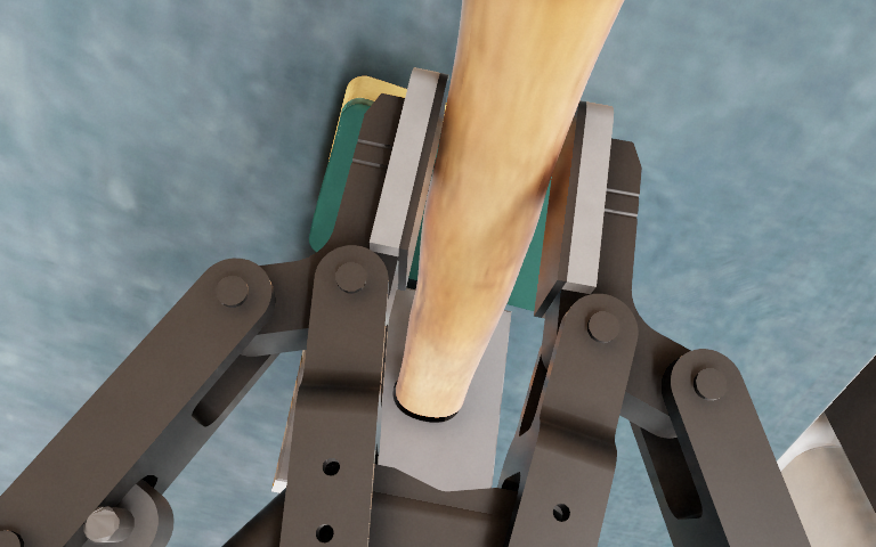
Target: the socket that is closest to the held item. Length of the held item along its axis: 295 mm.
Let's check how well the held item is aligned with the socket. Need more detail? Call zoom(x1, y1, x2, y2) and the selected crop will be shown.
zoom(370, 280, 540, 450)
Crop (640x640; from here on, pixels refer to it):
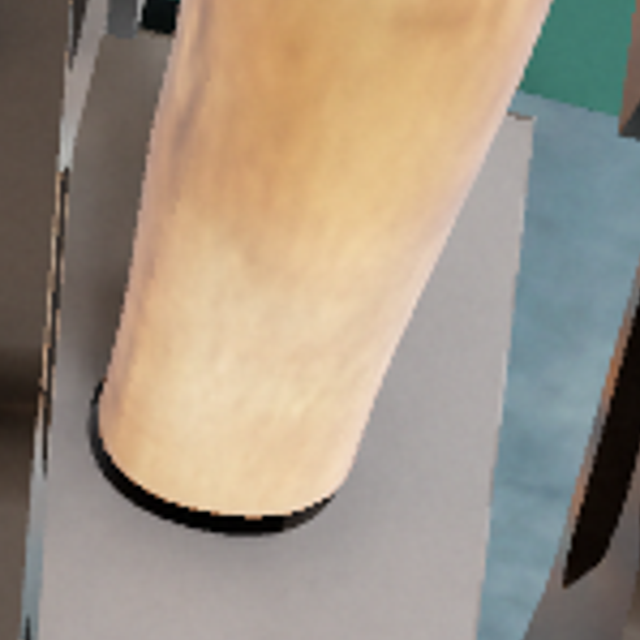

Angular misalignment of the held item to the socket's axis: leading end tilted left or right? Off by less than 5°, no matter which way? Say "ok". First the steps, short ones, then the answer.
Leading end at [227, 428]
50 mm back along its center line: [262, 288]
If it were straight, that would be at [346, 316]
The difference has a component of 81.9 px left
At about 10.29 px/mm, that's 81.9 / 10.29 = 8.0 mm
Its back end leans asin(8.0 / 50) = 9° that way, so its leading end points right
Final answer: Right

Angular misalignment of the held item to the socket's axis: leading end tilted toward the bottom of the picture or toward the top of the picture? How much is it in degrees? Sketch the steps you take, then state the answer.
Leading end at [227, 428]
50 mm back along its center line: [262, 288]
If it were straight, that would be at [346, 316]
The difference has a component of 24.6 px toward the top of the picture
At about 10.32 px/mm, that's 24.6 / 10.32 = 2.4 mm
Its back end leans asin(2.4 / 50) = 3° that way, so its leading end points toward the bottom of the picture
Final answer: 3° down
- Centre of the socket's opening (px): [217, 438]
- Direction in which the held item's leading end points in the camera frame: [-0.08, 0.41, 0.91]
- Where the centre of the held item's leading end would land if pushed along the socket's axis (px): [217, 437]
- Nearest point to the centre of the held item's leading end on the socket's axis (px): [227, 428]
